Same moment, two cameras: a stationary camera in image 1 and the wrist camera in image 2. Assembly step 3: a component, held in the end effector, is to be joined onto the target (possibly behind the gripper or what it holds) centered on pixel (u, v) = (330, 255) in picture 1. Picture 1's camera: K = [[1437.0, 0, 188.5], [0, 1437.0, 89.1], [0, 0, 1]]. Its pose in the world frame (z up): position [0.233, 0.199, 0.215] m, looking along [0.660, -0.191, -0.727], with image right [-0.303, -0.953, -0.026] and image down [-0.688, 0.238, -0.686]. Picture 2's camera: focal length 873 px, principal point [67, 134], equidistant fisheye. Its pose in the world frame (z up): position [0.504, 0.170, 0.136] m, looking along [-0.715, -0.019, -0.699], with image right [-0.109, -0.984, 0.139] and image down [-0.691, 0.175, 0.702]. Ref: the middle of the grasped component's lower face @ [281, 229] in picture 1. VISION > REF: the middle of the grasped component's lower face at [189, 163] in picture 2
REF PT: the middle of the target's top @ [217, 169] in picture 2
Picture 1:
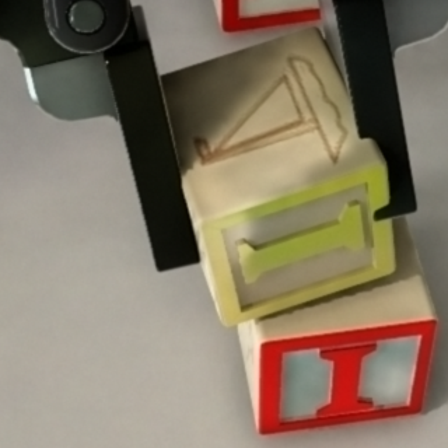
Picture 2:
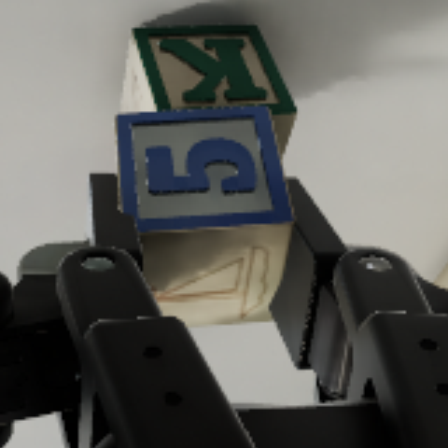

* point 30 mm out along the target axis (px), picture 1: [339, 137]
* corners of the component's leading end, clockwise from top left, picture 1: [173, 189], [333, 137], [397, 273], [223, 330]
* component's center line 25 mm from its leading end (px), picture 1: [263, 135]
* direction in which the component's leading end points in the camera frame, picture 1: [0.16, 0.66, 0.74]
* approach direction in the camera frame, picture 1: [0.03, 0.69, 0.73]
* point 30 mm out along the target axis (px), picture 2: [257, 285]
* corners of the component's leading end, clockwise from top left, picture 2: [113, 112], [268, 103], [255, 207], [118, 215]
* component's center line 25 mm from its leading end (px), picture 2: [203, 263]
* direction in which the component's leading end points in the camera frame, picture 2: [0.00, -0.71, 0.70]
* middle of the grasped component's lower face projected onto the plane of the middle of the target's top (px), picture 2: [187, 155]
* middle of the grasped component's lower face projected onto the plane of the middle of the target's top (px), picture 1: [281, 237]
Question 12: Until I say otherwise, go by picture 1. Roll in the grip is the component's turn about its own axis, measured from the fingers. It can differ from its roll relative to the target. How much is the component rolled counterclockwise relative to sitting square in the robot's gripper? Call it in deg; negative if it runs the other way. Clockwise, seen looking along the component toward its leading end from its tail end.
6
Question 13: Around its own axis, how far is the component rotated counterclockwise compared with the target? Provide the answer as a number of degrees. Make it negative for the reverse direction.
8
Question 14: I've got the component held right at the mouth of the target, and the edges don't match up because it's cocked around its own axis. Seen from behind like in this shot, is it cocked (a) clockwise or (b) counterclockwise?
b
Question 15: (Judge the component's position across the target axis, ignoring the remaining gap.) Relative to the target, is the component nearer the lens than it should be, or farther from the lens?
Farther
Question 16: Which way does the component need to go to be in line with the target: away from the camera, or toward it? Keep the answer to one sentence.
It needs to go toward the camera.
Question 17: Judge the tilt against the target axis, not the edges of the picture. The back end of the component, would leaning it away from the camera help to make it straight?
Yes
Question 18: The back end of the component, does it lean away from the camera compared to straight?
No
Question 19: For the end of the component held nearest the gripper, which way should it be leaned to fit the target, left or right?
right
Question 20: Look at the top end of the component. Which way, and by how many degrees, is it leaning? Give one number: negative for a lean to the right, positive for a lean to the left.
+7°
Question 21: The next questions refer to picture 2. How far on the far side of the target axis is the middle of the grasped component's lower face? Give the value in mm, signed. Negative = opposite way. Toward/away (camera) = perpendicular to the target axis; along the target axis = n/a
-7.5
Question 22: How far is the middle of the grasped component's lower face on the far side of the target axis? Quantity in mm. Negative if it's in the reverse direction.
-7.5
